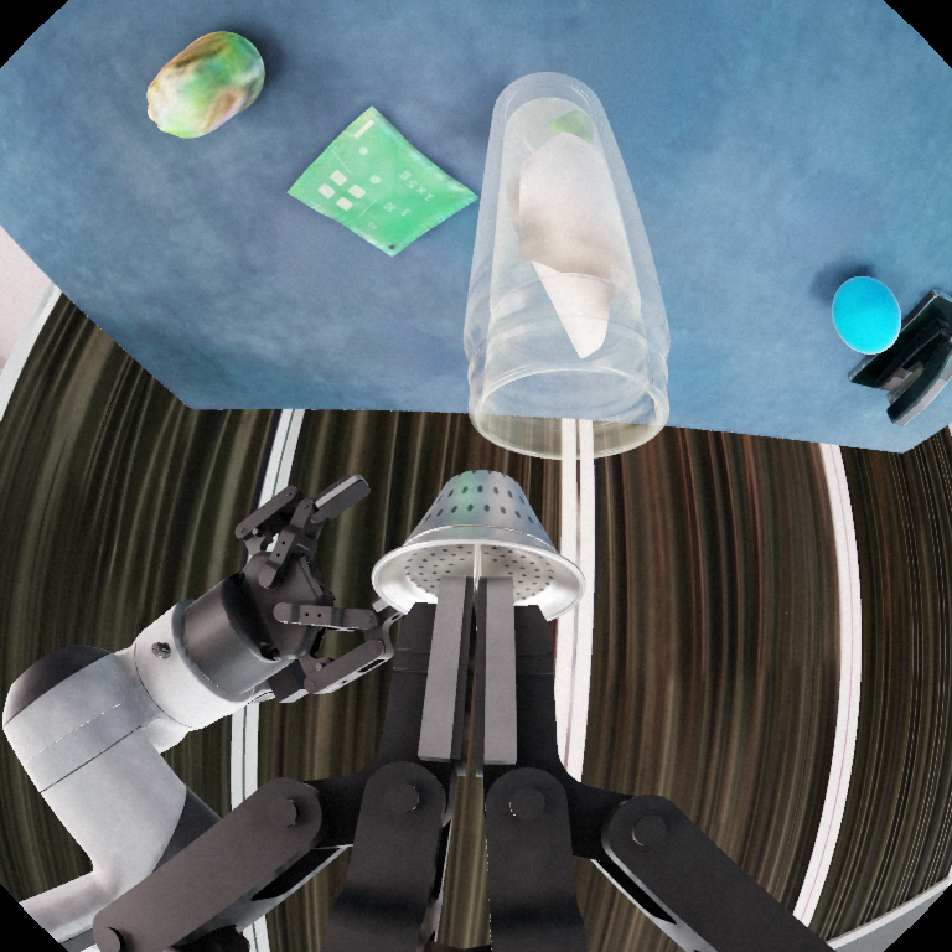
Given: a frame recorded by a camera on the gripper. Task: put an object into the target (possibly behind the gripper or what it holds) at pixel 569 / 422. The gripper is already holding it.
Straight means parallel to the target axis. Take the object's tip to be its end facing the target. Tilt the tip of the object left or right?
Right
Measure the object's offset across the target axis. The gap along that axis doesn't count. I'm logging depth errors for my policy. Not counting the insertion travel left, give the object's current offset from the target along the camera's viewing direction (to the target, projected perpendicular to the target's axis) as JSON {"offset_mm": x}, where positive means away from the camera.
{"offset_mm": -2.4}
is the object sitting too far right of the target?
no
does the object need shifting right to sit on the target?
yes
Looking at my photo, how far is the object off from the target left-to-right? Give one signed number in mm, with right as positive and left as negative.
-21.8 mm
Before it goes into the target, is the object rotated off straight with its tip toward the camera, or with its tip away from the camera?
It's rotated with its tip away from the camera.
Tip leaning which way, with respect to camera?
Away from the camera.
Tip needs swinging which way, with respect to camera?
Toward the camera.
